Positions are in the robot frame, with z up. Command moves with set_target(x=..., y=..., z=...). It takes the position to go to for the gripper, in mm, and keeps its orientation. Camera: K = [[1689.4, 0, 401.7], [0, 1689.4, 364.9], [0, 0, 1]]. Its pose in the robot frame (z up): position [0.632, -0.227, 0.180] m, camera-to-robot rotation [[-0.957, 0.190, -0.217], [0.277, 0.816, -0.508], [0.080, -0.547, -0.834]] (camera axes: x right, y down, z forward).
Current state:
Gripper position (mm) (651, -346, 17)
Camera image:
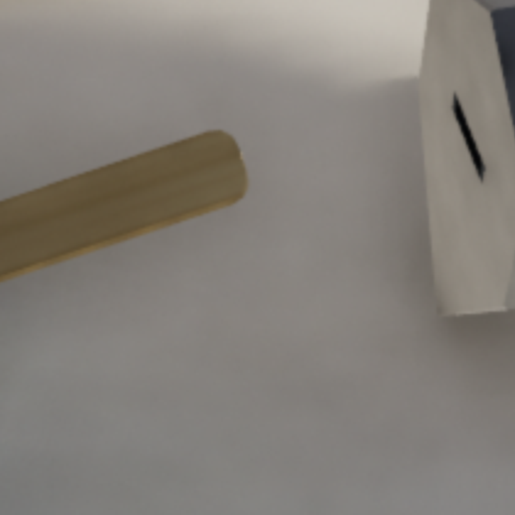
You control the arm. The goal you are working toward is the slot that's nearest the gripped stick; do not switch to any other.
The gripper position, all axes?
(651, -346, 17)
